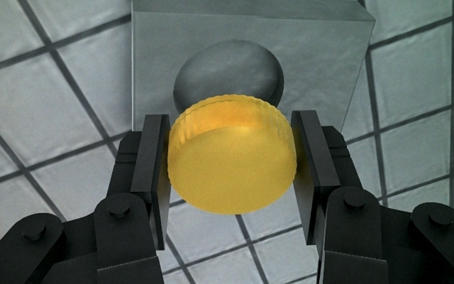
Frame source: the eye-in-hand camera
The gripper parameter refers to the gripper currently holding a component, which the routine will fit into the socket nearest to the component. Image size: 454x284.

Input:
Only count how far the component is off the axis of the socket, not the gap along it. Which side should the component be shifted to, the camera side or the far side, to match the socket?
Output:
The far side, 2 mm.

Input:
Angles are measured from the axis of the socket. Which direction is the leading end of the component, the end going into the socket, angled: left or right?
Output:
right

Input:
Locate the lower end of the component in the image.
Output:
[230, 144]

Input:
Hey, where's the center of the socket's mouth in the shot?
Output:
[229, 91]

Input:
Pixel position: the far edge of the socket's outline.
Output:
[243, 133]

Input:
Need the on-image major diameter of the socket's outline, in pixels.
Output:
113 px

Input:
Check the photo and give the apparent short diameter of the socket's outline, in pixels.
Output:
94 px

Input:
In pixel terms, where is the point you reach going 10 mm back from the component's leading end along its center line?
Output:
[232, 166]

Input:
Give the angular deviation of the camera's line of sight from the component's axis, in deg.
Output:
42 deg

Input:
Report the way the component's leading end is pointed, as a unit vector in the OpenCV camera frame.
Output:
[-0.04, -0.66, 0.75]

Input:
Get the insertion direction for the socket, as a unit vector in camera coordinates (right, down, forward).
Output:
[-0.18, -0.61, 0.77]

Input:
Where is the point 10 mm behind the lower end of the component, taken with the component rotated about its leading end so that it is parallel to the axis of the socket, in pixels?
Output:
[237, 164]

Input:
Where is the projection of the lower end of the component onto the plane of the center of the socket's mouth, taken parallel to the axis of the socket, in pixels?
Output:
[214, 92]
